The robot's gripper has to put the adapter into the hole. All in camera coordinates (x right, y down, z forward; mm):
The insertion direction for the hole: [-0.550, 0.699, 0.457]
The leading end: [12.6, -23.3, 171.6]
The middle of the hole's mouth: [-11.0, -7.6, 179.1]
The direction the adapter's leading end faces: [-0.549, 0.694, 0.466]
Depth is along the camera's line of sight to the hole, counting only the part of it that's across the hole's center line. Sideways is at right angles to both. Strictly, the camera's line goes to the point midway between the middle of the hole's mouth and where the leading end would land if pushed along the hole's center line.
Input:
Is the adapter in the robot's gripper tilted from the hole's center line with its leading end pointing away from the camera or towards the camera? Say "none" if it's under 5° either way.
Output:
none

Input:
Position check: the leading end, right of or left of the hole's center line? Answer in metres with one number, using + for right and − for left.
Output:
0.009

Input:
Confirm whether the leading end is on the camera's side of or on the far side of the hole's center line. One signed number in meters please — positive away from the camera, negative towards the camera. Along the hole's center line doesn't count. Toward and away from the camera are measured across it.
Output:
0.005
